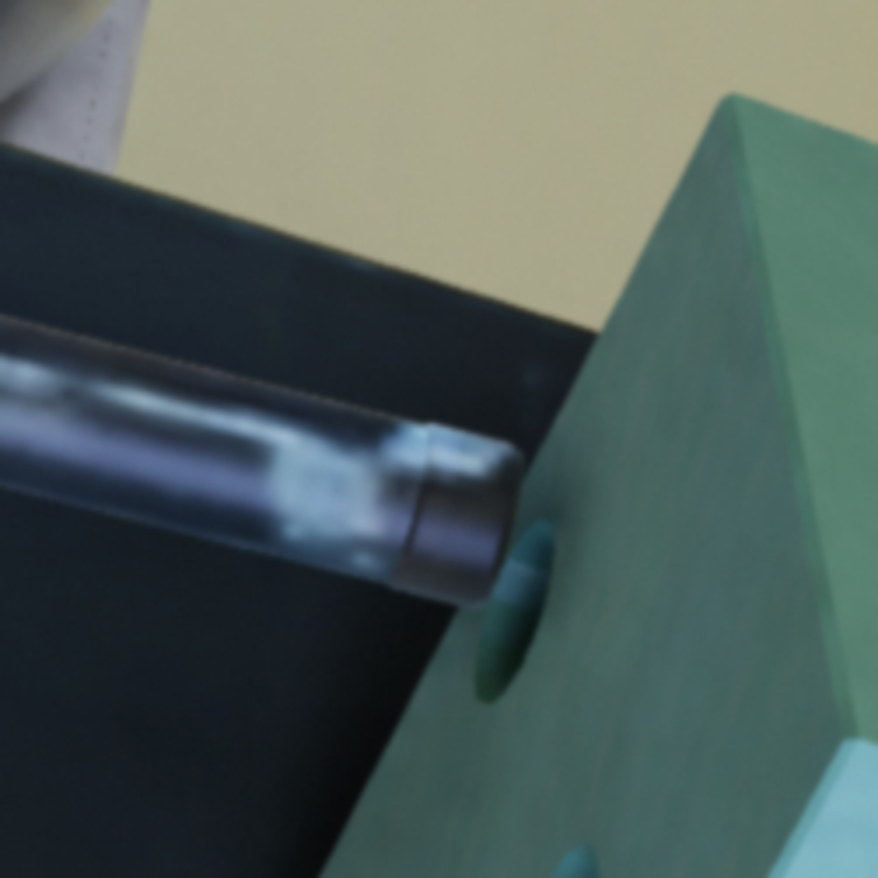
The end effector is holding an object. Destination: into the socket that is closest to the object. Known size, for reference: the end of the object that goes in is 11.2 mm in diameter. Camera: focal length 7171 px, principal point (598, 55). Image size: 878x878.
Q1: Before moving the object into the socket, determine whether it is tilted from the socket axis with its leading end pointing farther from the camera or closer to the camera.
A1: Closer

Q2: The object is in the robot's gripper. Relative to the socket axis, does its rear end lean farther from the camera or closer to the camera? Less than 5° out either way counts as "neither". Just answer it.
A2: Farther
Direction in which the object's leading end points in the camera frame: [0.96, 0.25, 0.15]

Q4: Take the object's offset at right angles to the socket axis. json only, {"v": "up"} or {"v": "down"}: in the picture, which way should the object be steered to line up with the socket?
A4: {"v": "down"}

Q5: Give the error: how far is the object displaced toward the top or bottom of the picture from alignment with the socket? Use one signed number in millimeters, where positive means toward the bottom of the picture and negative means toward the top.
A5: -5.0 mm

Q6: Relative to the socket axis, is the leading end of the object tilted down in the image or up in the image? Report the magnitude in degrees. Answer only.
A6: Up, 4°

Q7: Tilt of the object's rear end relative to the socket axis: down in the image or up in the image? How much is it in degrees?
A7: Down, 4°
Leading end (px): (502, 528)
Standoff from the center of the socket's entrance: 3.4 mm
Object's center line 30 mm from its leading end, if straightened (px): (78, 385)

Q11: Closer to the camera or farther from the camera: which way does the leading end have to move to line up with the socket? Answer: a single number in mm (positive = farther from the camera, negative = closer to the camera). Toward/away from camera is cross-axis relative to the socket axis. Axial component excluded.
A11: 2.8

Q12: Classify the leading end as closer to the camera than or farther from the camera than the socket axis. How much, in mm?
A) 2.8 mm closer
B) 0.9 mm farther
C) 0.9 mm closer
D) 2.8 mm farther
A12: A
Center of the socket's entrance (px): (514, 612)
